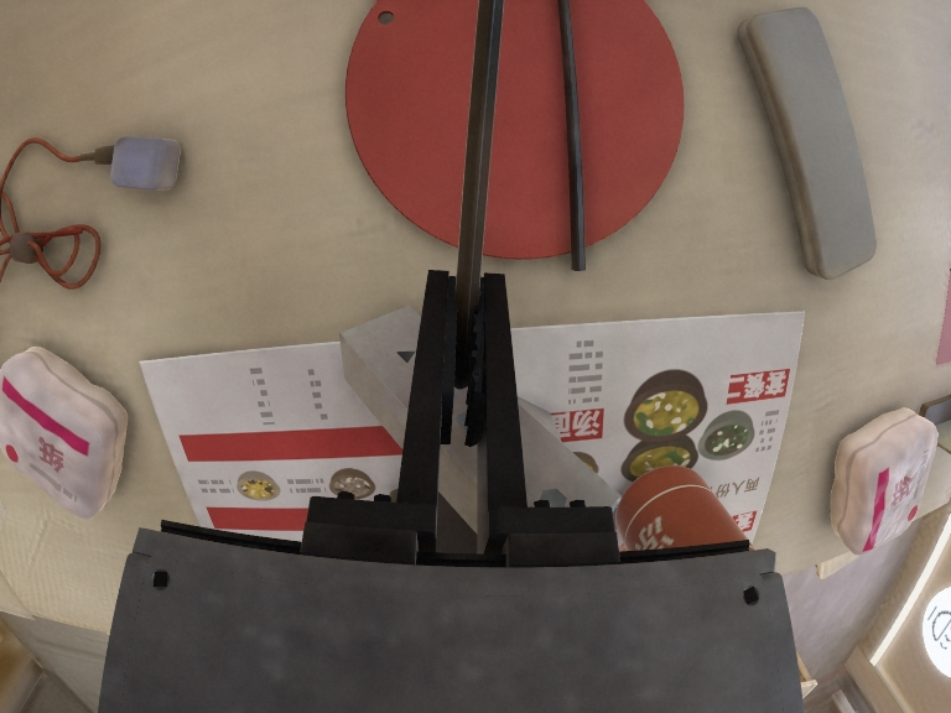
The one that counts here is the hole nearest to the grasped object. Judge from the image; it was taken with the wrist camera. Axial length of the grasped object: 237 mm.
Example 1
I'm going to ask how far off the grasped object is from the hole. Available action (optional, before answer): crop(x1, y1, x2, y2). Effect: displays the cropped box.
crop(380, 300, 570, 490)
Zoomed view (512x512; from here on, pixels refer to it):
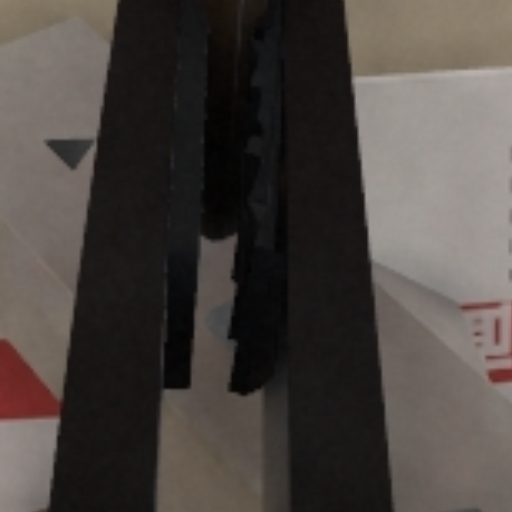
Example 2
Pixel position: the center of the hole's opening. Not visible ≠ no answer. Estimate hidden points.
[247, 324]
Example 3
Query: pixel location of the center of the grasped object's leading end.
[216, 223]
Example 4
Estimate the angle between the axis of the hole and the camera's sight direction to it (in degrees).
41
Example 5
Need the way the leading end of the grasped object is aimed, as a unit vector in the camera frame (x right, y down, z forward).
[-0.08, 0.82, 0.56]
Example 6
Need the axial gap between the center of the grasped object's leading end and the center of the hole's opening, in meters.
0.0225
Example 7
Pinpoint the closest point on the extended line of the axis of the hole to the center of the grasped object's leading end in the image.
[263, 208]
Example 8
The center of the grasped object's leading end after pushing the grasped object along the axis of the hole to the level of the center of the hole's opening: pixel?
[204, 339]
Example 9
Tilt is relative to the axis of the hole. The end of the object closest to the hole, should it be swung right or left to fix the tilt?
It should be swung left.
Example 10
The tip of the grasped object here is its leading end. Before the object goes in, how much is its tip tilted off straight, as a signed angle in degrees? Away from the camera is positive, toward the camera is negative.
-7°
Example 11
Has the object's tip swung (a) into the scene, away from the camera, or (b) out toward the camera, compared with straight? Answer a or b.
b
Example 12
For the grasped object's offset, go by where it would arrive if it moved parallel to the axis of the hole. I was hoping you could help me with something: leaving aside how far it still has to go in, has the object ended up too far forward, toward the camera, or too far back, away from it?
forward
